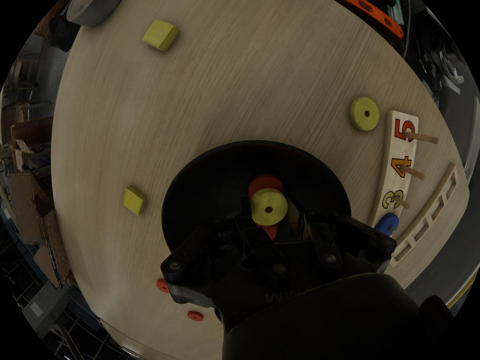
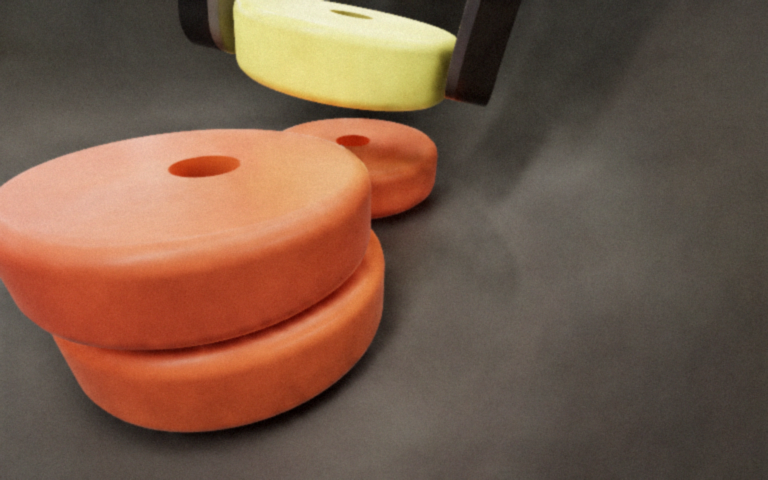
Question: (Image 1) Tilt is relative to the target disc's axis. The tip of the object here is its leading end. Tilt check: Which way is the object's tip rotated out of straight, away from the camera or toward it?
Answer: The tip is rotated 2° toward the camera.
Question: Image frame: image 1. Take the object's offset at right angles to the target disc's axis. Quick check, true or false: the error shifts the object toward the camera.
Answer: False
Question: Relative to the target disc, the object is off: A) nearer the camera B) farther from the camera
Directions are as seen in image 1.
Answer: B
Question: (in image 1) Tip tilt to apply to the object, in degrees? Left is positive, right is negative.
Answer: -8°
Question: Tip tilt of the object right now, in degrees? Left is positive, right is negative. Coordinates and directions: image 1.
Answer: +8°
